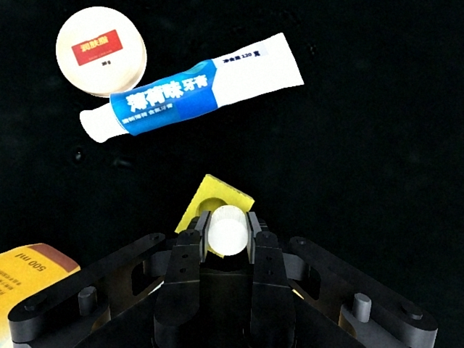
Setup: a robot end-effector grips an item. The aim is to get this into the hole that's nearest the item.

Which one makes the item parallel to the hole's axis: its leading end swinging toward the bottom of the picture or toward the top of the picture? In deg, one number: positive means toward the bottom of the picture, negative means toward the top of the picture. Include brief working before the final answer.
Leading end at [228, 221]
20 mm back along its center line: [228, 234]
If it were straight, that would be at [228, 228]
The difference has a component of 5.9 px toward the bottom of the picture
At about 1.37 px/mm, that's 5.9 / 1.37 = 4.3 mm
Its rear end leans asin(4.3 / 20) = 12° that way, so its leading end points toward the top of the picture
Final answer: 12
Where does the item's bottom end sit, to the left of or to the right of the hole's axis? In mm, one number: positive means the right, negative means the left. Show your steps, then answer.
Leading end at [228, 221], hole at [213, 215]
Gap along the axis ≈ 5.5 mm
Pushed straight in, it lands at [228, 219]
Its miss has a component of 15.2 px to the right
Scale that way ≈ 1.16 px/mm
Offset = 15.2 / 1.16 = 13.1 mm
Final answer: 13.1
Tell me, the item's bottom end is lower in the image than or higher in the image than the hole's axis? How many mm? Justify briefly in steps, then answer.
Leading end at [228, 221], hole at [213, 215]
Gap along the axis ≈ 5.5 mm
Pushed straight in, it lands at [228, 219]
Its miss has a component of 4.3 px toward the bottom of the picture
Scale that way ≈ 1.16 px/mm
Offset = 4.3 / 1.16 = 3.7 mm
Final answer: Lower, 3.7 mm
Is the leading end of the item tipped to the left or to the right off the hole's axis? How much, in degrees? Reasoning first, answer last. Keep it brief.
Leading end at [228, 221]
20 mm back along its center line: [228, 234]
If it were straight, that would be at [228, 228]
The difference has a component of 0.1 px to the right
At about 1.38 px/mm, that's 0.1 / 1.38 = 0.1 mm
Its rear end leans asin(0.1 / 20) = 0° that way
Final answer: 0°
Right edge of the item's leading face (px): [245, 221]
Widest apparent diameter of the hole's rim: 36 px
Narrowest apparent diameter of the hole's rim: 36 px
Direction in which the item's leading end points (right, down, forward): [-0.01, -0.23, 0.97]
